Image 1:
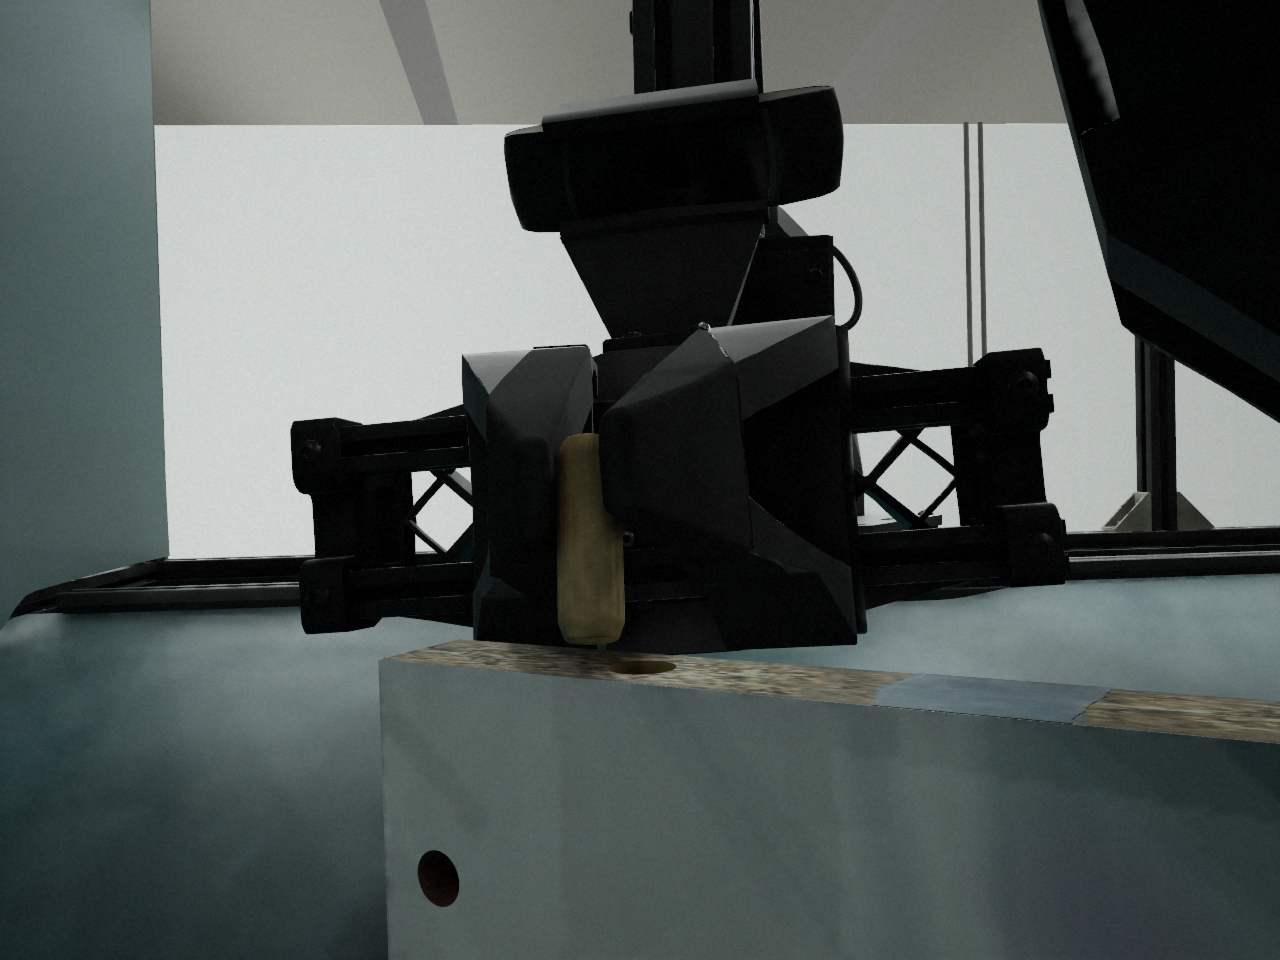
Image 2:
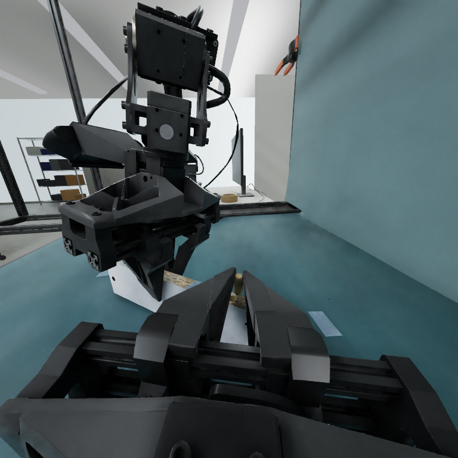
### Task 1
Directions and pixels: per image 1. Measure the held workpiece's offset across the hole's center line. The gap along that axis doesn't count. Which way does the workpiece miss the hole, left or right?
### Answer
left

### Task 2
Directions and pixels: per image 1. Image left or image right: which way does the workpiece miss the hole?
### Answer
Image left

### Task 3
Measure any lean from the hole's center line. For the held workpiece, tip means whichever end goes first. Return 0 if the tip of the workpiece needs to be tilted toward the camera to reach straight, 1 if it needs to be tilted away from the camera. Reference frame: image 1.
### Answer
1

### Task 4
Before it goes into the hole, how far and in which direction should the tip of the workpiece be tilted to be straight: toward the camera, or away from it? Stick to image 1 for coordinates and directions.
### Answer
20° away from the camera

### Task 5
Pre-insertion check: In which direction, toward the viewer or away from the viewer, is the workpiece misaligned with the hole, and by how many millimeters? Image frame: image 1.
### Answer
Toward the viewer, 2.7 mm
